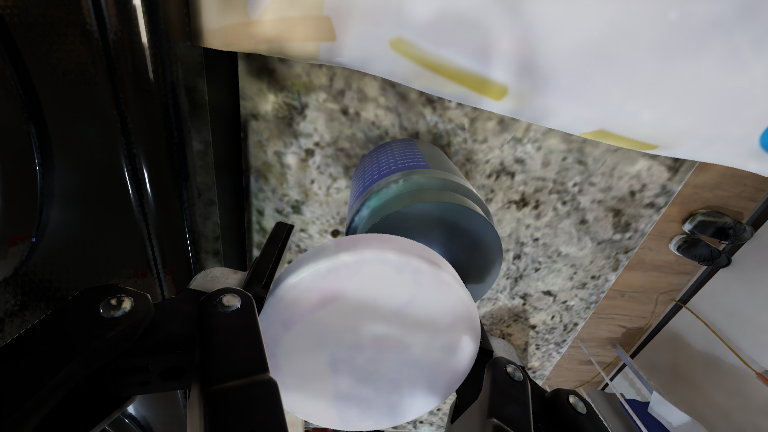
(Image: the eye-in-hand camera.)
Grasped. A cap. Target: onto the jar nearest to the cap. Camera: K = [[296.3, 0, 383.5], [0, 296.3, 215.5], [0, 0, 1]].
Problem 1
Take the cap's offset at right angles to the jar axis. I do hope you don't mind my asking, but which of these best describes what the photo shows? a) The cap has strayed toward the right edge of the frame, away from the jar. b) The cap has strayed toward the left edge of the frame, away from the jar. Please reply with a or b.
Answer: b
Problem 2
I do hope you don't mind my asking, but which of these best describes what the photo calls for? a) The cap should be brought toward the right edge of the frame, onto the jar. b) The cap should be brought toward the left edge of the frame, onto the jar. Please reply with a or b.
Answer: a
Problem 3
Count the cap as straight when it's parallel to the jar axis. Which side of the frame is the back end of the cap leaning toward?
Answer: Right
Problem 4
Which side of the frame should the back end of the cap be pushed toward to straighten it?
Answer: Left
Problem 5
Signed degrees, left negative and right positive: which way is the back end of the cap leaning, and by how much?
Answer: +5°
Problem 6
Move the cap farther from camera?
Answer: No
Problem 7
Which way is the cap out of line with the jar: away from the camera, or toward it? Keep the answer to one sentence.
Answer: It is out of line away from the camera.
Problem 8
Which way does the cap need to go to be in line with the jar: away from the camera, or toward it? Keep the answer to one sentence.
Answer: It needs to go toward the camera.
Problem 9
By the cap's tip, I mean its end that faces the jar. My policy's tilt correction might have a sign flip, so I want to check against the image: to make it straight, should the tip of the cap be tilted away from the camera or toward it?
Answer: The tip should be tilted toward the camera.
